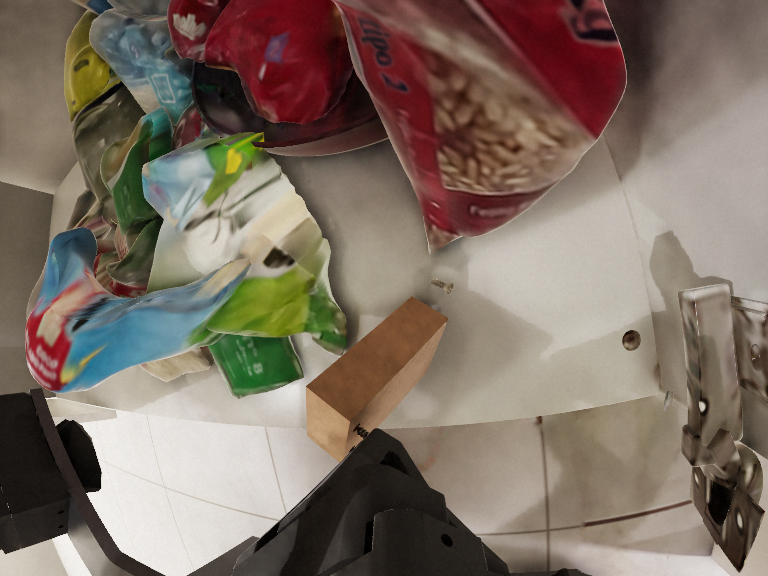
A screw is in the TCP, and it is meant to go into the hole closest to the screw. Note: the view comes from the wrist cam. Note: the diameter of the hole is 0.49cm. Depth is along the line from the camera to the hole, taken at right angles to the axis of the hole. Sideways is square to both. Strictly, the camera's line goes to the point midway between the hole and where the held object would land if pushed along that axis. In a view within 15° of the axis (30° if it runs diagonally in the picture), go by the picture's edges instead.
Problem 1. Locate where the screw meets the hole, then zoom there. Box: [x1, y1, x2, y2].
[310, 380, 410, 480]
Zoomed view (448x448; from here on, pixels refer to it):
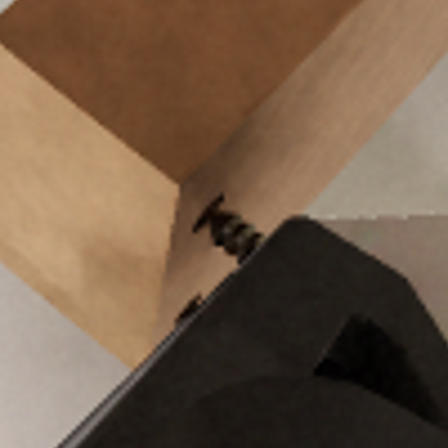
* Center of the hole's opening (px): (208, 213)
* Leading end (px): (212, 217)
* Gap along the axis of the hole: 0.0009 m
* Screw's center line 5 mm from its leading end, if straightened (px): (252, 247)
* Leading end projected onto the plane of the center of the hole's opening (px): (205, 212)
